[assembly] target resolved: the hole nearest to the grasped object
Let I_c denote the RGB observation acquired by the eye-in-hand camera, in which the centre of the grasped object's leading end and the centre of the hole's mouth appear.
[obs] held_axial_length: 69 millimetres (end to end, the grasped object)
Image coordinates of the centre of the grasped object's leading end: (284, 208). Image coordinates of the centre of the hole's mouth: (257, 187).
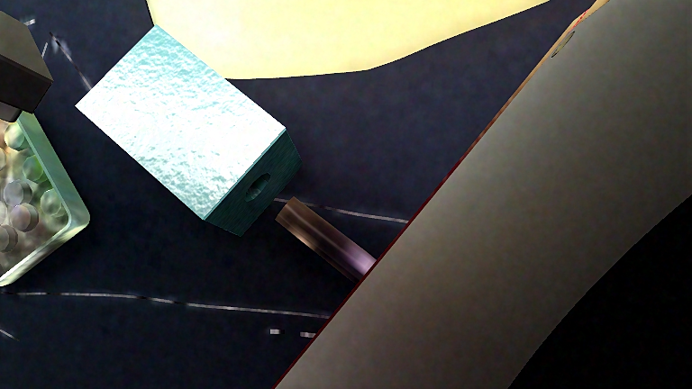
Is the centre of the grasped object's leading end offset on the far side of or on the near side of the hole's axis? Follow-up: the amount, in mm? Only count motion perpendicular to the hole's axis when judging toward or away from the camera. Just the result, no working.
Near side, 4.6 mm
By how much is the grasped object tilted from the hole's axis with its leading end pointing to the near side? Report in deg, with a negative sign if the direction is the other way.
9
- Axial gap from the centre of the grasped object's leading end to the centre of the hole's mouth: 13.9 mm
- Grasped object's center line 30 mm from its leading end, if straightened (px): (351, 264)
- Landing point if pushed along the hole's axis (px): (255, 183)
